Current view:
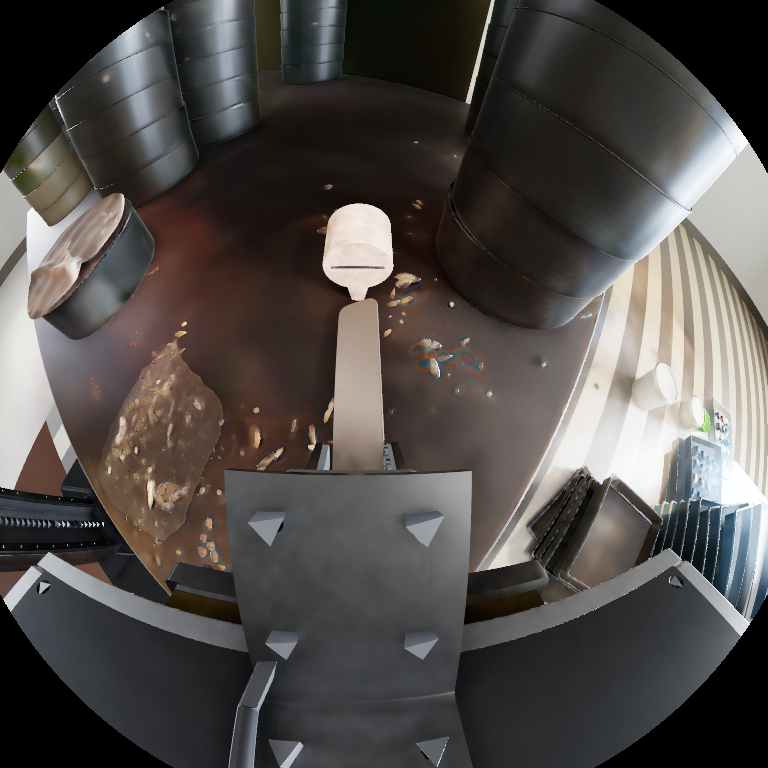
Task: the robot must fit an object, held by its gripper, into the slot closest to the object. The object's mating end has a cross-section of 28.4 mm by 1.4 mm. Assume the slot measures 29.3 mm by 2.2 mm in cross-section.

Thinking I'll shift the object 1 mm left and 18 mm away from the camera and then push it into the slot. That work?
No. That move goes the wrong way. Tilt the object's tail end 7° away from the camera, pivoting on its leading end. Turn it 26° clockwise, as seen from its tail end. Move the object 1 mm left and 18 mm towards the camera. Then slide it straight in.

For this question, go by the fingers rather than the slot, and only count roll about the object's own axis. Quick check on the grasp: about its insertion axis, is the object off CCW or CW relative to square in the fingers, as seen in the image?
CCW

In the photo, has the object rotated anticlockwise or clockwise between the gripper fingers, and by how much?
It has rotated 26° anticlockwise between the fingers.

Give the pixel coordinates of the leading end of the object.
[357, 302]

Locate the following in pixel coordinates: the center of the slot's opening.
[357, 267]

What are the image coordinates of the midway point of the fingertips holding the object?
[356, 454]

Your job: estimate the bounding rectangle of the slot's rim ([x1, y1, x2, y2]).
[335, 266, 380, 268]

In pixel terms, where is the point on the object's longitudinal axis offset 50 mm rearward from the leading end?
[357, 366]

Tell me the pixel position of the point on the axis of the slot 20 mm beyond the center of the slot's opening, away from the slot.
[357, 291]

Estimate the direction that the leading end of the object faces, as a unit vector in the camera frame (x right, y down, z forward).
[-0.04, -0.89, 0.45]

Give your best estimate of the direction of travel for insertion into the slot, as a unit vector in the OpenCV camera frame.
[-0.03, -0.94, 0.34]

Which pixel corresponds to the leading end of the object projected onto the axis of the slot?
[357, 285]

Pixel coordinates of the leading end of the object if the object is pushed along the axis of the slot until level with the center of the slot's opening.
[358, 284]
